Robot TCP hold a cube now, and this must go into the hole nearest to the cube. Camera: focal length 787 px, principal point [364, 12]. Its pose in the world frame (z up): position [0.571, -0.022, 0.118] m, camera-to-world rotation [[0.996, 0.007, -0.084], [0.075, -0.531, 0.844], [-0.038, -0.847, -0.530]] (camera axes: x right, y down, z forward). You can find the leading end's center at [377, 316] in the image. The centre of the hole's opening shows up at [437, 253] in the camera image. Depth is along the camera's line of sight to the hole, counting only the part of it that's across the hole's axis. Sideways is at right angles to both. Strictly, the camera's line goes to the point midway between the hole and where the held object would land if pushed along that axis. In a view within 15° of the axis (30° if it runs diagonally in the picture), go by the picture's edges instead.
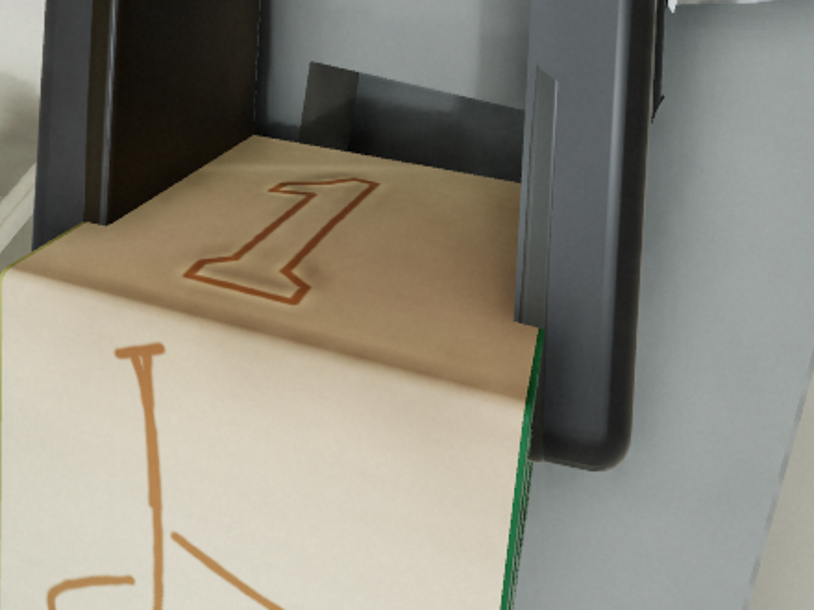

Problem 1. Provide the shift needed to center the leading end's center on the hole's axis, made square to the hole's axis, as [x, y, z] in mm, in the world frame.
[4.2, 0.9, 4.2]
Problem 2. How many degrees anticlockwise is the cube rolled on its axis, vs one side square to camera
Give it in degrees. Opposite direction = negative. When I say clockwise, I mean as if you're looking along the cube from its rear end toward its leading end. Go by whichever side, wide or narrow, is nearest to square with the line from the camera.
22.6
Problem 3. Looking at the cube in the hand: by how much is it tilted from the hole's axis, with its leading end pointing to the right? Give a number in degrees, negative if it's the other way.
-0.4
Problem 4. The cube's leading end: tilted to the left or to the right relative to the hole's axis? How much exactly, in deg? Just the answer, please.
Left, 0.4°
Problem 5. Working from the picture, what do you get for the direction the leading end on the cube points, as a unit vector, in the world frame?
[0.22, 0.89, -0.40]
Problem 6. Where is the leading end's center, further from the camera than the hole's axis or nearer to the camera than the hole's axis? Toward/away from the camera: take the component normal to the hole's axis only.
Further
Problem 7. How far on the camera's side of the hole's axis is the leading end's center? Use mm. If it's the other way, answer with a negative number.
-5.7
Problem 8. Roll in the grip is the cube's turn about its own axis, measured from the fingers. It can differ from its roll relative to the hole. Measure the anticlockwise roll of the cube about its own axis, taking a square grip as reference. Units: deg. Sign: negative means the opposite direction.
-3.4
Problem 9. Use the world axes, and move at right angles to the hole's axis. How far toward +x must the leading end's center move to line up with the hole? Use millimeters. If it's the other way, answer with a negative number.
4.2
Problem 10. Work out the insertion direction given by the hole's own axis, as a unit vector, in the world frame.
[0.22, 0.88, -0.42]
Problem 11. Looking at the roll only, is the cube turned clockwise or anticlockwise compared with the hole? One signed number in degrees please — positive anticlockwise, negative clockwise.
4.4
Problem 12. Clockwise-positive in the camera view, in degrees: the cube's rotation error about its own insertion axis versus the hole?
-4.4°
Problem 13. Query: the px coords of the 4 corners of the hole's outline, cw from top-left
[310, 60], [643, 137], [571, 456], [266, 350]
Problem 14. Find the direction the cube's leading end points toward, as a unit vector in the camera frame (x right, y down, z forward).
[0.30, -0.13, 0.95]
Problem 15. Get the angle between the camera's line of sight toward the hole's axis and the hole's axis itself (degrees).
26.4°
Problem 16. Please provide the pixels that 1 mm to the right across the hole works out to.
10.9
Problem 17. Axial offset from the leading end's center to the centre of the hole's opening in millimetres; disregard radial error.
5.3 mm
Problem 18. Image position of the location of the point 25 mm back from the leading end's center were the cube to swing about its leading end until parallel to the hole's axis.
[259, 516]
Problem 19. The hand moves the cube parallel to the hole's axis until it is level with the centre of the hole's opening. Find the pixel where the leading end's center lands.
[393, 290]
